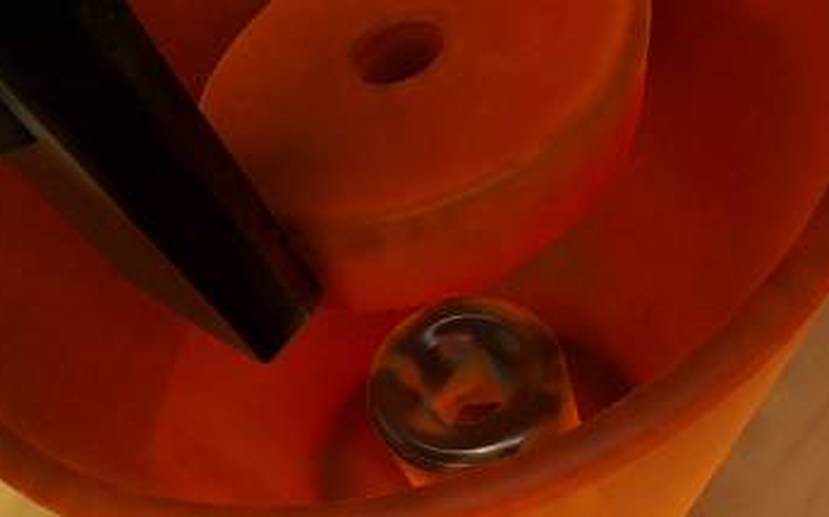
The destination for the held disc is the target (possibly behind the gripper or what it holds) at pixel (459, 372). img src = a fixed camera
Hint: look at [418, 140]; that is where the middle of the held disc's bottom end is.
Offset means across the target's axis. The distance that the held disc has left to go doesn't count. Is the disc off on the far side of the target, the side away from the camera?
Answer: No

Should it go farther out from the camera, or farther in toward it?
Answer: Farther out from the camera, 1.8 mm.
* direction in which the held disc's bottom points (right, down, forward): [0.35, 0.49, 0.80]

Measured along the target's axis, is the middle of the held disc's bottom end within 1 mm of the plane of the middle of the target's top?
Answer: no
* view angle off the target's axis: 31°
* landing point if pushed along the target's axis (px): [492, 373]

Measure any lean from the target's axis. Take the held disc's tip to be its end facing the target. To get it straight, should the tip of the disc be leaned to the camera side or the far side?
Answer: Lean it 2° to the far side.

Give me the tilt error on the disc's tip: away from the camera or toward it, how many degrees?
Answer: Toward the camera, 2°

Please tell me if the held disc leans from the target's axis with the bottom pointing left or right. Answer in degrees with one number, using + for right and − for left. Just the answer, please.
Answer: 3

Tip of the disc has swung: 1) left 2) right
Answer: 2
